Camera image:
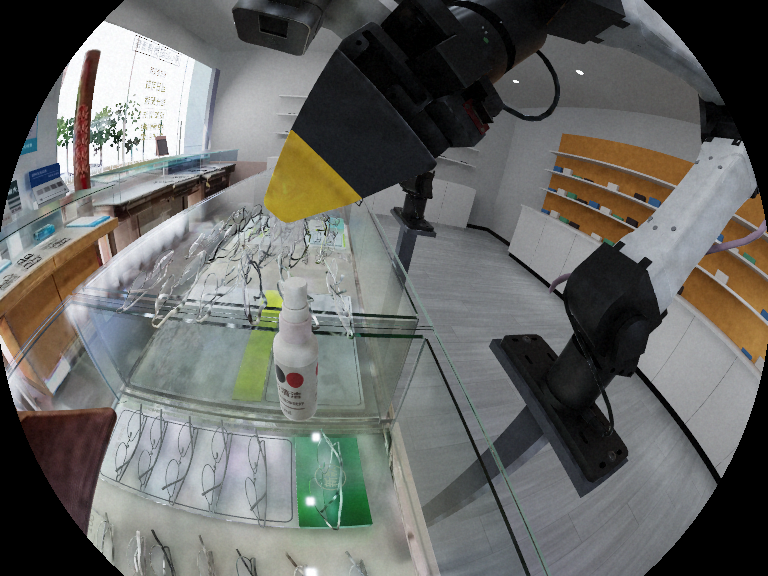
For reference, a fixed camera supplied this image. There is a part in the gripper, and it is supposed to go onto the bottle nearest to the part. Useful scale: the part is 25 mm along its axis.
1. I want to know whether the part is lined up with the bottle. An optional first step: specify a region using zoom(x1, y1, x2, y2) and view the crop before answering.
zoom(230, 220, 340, 330)
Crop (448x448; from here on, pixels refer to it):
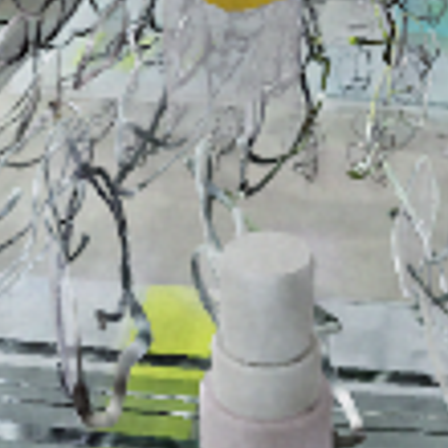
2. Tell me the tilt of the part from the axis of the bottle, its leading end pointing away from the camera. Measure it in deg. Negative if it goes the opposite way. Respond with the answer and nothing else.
-6
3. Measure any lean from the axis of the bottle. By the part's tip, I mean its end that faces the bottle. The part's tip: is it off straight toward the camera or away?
Toward, by 6°.
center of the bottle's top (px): (267, 252)
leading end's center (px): (234, 120)
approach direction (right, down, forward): [-0.18, 0.86, 0.48]
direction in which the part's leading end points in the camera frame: [-0.07, 0.91, 0.41]
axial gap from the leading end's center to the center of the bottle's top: 18.1 mm
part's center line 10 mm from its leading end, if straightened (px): (237, 41)
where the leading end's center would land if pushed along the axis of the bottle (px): (231, 251)
